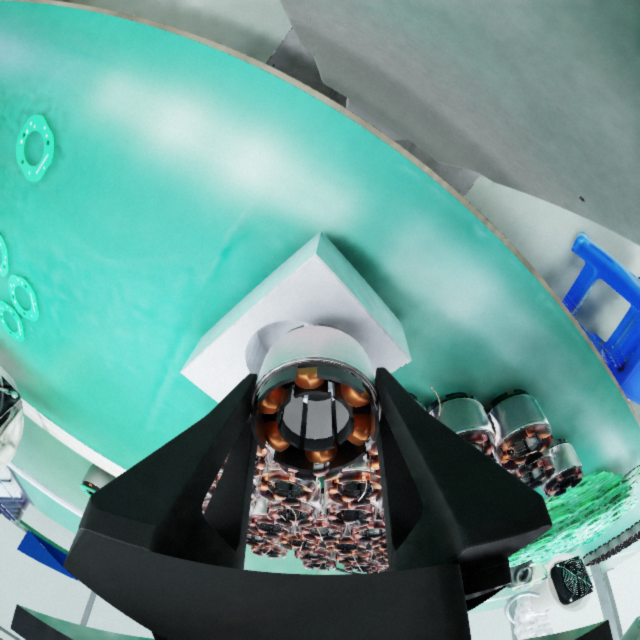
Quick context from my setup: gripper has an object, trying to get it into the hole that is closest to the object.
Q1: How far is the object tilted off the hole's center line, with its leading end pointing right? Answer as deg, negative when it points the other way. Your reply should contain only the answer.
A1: -1
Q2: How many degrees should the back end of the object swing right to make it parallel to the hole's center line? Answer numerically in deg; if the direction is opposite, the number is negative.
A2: -1
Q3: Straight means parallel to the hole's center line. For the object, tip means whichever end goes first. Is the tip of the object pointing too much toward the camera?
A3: No
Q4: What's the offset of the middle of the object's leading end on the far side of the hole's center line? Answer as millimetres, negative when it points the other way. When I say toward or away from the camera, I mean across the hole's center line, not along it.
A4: -7.4
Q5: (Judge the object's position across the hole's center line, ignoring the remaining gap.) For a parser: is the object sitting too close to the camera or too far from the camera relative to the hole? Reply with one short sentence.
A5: It is too close to the camera.
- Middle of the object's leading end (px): (317, 368)
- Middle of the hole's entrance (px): (293, 363)
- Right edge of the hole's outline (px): (343, 371)
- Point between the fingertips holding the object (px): (316, 383)
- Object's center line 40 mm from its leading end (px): (314, 427)
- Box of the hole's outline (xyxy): [245, 320, 343, 398]
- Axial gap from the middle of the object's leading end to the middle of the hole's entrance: 9.5 mm
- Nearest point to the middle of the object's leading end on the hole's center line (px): (290, 376)
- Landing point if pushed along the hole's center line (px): (318, 354)
